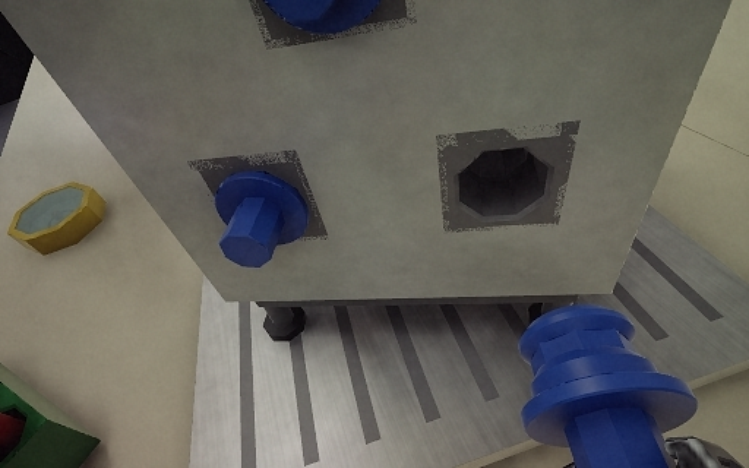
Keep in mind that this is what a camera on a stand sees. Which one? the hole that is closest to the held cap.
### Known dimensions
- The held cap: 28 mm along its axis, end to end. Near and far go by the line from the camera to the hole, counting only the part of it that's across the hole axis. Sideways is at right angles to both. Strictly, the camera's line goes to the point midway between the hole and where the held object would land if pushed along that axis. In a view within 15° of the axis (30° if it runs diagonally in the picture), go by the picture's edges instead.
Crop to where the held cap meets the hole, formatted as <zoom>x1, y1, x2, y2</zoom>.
<zoom>299, 18, 749, 468</zoom>
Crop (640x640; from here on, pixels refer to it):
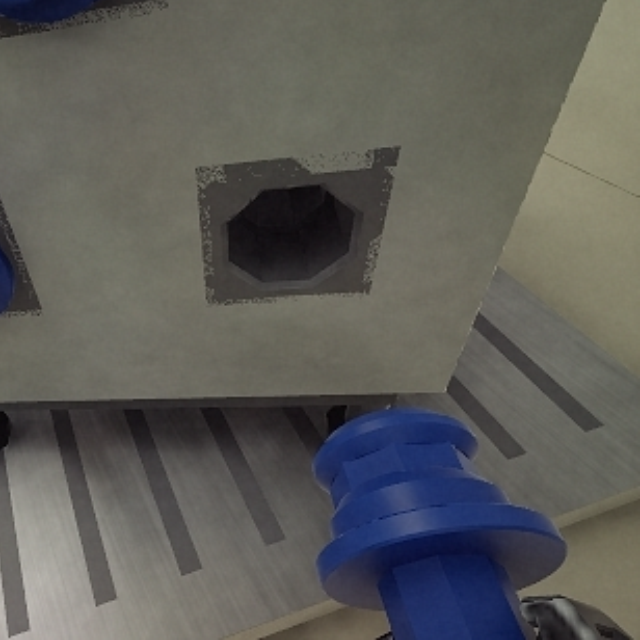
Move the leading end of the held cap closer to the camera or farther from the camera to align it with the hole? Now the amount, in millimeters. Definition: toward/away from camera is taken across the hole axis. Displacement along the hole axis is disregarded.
Closer, 7 mm
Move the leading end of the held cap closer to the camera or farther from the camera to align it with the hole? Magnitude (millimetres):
Closer, 7 mm
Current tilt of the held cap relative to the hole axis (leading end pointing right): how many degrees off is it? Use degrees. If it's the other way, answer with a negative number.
-6
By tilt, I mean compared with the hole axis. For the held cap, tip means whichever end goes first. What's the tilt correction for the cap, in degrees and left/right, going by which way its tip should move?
6° right
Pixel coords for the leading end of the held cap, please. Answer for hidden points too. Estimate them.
(384, 441)
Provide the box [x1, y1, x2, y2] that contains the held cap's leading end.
[311, 400, 461, 476]
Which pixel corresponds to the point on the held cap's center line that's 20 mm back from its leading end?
(458, 625)
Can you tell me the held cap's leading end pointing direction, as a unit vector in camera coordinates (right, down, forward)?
[0.00, -0.71, 0.71]
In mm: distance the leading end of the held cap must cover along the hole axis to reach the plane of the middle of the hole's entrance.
32 mm
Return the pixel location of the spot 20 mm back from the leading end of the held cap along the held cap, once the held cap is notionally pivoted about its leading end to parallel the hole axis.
(435, 625)
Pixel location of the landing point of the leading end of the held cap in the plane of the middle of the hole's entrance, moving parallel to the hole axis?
(335, 265)
